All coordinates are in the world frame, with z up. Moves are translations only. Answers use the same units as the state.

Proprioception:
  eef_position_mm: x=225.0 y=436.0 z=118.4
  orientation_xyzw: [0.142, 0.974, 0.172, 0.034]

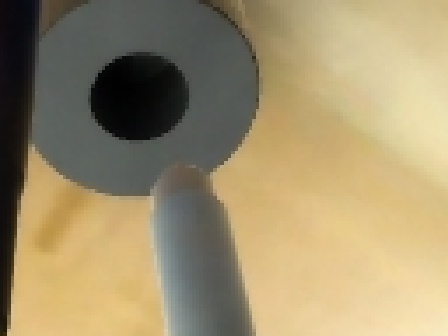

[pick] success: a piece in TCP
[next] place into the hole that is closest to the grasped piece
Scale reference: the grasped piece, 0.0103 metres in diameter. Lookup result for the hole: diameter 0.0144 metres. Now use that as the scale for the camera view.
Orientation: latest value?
[0.142, 0.974, 0.172, 0.034]
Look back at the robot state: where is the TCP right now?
x=225.0 y=436.0 z=118.4
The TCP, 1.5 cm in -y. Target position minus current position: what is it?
x=0.0 y=-15.0 z=0.0
